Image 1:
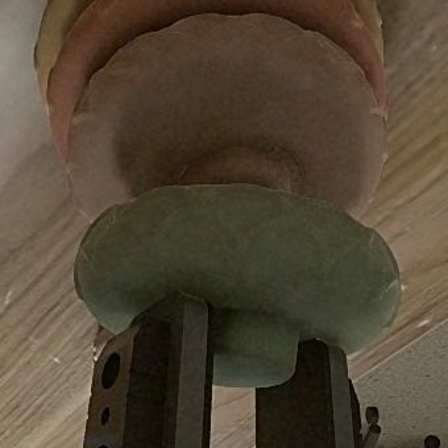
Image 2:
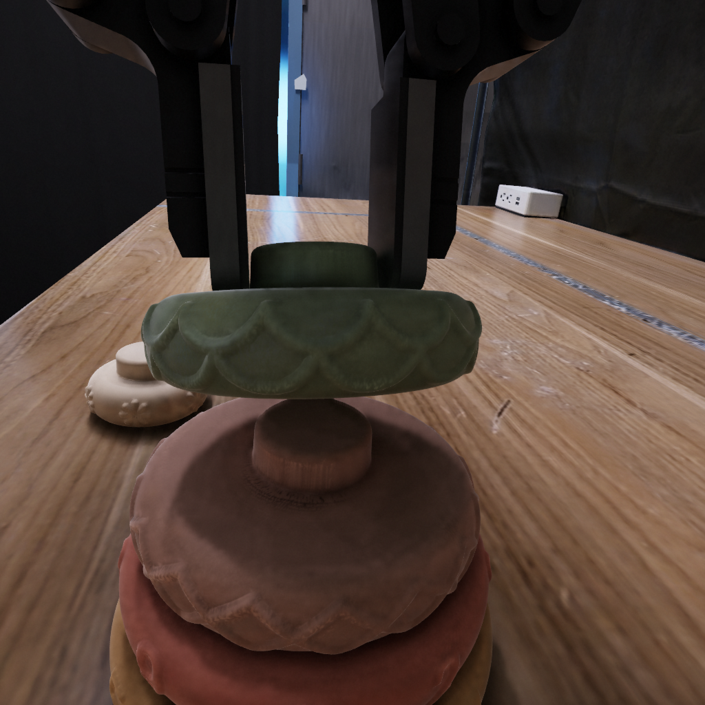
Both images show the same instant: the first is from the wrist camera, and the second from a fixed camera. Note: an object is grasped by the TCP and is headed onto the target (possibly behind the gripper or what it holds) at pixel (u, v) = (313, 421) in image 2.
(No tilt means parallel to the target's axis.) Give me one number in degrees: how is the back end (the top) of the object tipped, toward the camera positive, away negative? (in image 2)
-18°
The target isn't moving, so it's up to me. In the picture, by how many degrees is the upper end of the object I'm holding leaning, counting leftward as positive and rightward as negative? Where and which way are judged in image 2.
3°
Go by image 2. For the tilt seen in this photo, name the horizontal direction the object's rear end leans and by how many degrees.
Left, 3°
